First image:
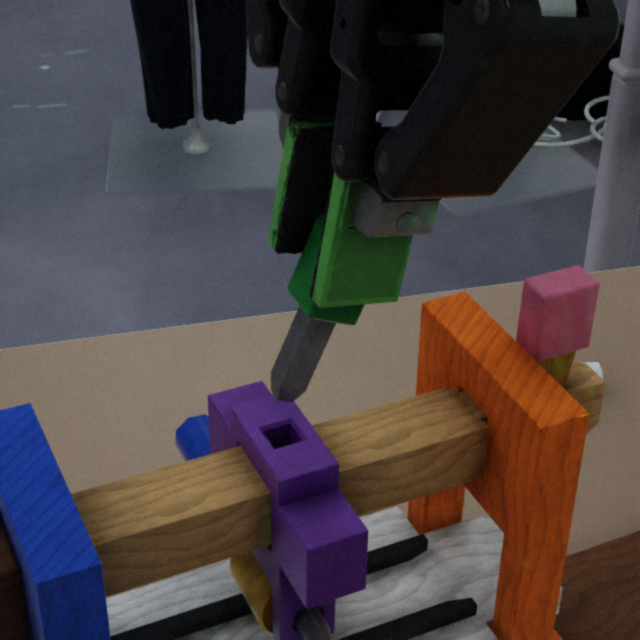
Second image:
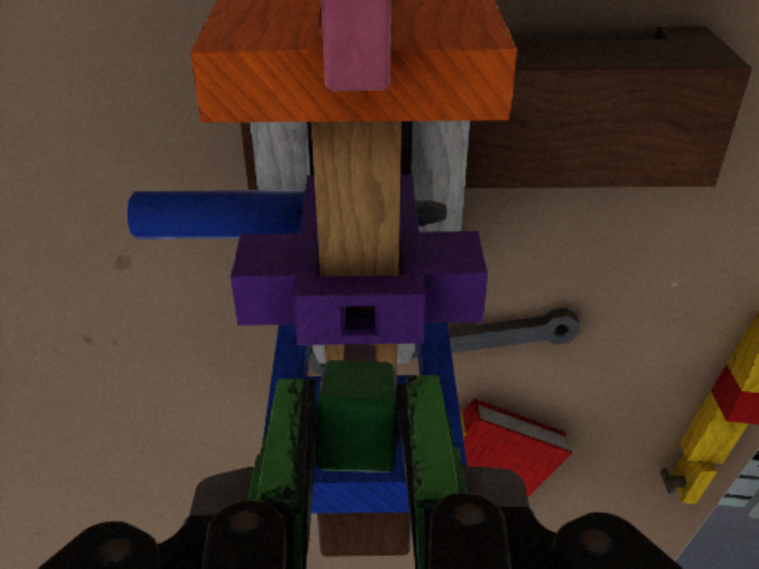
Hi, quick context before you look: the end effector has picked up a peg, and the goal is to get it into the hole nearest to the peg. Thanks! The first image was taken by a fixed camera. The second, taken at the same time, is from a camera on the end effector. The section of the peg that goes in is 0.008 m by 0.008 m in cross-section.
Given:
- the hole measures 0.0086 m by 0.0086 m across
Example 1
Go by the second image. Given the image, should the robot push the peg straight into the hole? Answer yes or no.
No. Swing the peg's rear end 24° further from the camera, pivoting on its leading end. Twist it 3° anticlockwise, as seen from its rear end. Then push it straight in.

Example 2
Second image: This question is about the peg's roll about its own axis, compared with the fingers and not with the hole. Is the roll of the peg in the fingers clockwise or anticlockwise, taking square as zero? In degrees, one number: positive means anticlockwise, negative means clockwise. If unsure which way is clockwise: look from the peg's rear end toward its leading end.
-2
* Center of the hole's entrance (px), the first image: (282, 433)
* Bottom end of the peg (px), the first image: (281, 396)
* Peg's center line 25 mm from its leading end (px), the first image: (315, 319)
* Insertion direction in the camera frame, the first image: [-0.01, 0.82, 0.57]
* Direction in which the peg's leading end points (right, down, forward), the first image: [-0.38, 0.85, 0.37]
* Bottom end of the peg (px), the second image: (359, 352)
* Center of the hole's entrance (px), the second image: (359, 320)
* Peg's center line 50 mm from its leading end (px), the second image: (356, 433)
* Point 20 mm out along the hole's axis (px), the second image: (359, 370)
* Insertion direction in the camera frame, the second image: [-0.02, -0.60, 0.80]
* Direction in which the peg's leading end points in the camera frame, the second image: [-0.01, -0.23, 0.97]
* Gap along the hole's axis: 13 mm
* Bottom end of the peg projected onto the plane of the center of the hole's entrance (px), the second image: (359, 321)
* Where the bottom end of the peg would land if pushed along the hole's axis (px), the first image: (281, 433)
